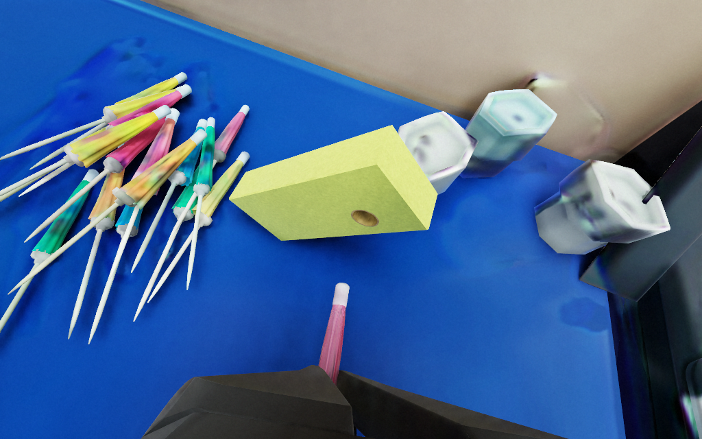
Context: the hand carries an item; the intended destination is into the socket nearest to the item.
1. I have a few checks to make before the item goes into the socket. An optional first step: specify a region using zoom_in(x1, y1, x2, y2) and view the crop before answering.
zoom_in(230, 190, 460, 420)
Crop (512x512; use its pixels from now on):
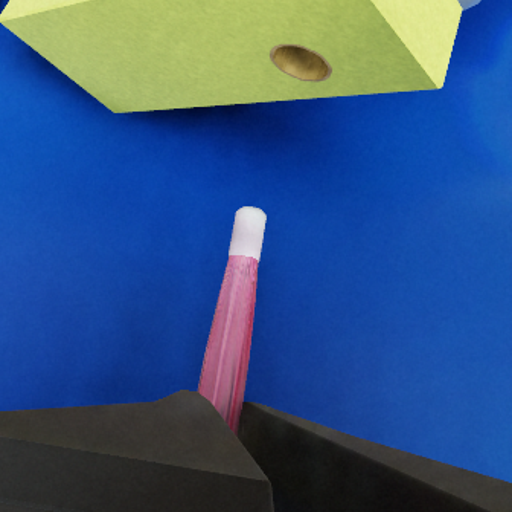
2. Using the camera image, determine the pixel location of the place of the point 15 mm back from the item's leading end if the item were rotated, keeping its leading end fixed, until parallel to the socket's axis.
[219, 297]
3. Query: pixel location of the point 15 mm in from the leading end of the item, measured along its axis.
[236, 302]
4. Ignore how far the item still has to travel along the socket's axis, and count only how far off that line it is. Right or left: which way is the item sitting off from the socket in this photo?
right
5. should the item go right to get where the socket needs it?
no
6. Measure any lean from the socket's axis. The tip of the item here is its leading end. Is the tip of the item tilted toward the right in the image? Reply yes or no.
no
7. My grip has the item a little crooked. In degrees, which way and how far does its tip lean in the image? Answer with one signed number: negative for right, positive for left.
10.2°
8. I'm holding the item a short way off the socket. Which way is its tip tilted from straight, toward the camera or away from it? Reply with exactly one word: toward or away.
toward
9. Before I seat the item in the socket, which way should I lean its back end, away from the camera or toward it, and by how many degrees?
Toward the camera, by 1.9 degrees.
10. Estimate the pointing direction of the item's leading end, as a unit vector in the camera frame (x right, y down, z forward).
[0.16, -0.87, 0.46]
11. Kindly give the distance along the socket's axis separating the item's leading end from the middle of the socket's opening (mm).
29.1 mm
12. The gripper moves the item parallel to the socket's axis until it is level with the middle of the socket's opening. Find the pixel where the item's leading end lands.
[305, 64]
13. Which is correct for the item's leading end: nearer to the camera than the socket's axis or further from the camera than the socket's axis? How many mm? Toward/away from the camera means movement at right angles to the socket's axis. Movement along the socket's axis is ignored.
nearer, 0.2 mm
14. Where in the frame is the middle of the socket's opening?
[300, 63]
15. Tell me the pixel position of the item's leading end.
[252, 208]
